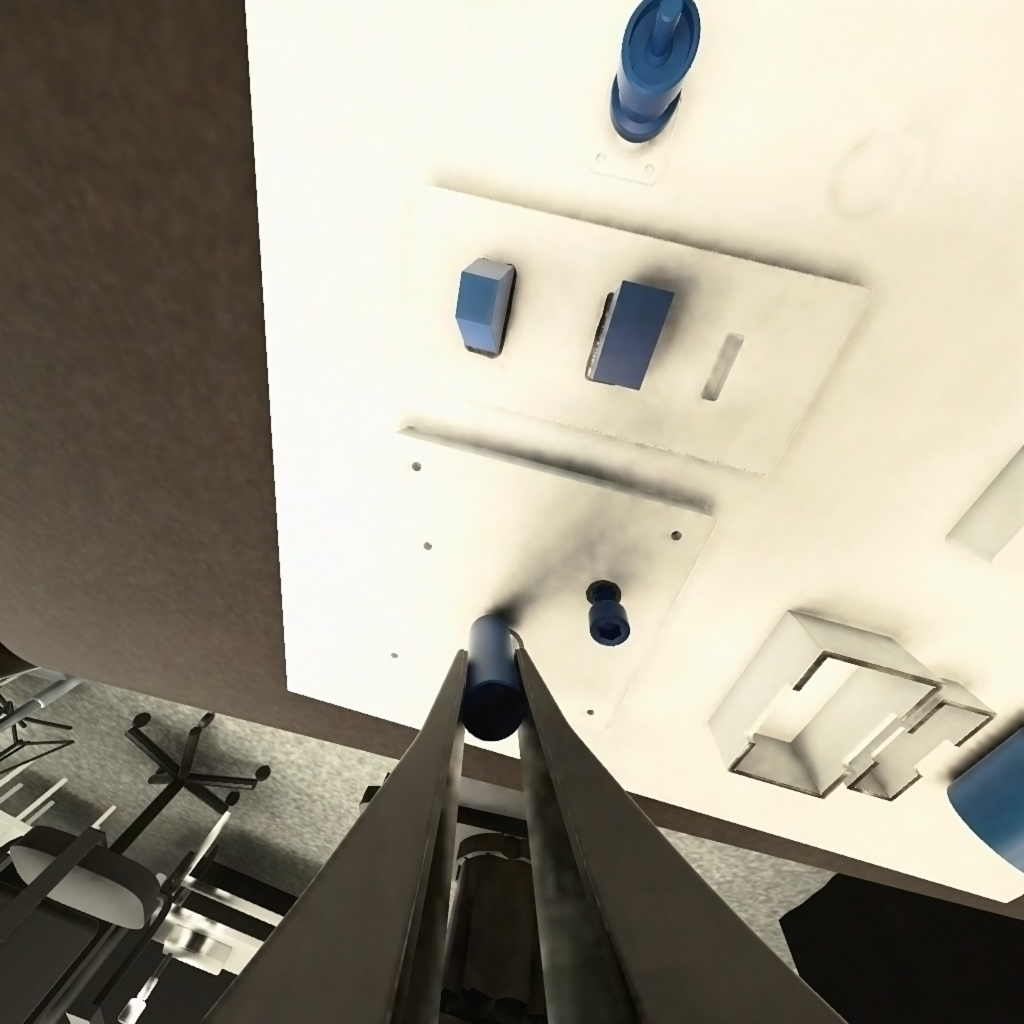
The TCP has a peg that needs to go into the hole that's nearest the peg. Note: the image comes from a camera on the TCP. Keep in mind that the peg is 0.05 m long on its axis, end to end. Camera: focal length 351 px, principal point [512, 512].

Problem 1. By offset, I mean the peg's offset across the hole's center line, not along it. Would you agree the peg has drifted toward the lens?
Yes

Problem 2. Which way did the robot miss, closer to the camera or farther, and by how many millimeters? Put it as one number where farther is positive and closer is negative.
-10 mm

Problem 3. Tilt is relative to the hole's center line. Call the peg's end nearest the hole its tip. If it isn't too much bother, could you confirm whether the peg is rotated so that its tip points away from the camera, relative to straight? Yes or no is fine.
Yes

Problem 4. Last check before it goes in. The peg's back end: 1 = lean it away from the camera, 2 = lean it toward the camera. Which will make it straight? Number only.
1

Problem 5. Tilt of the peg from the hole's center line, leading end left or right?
left

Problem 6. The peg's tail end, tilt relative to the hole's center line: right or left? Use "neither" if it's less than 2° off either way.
right
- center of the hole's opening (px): [498, 645]
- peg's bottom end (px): [489, 634]
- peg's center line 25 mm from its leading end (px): [490, 664]
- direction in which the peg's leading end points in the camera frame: [-0.08, -0.04, 1.00]
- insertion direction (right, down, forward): [0.14, -0.39, 0.91]
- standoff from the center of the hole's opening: 5 mm
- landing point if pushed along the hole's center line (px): [491, 625]
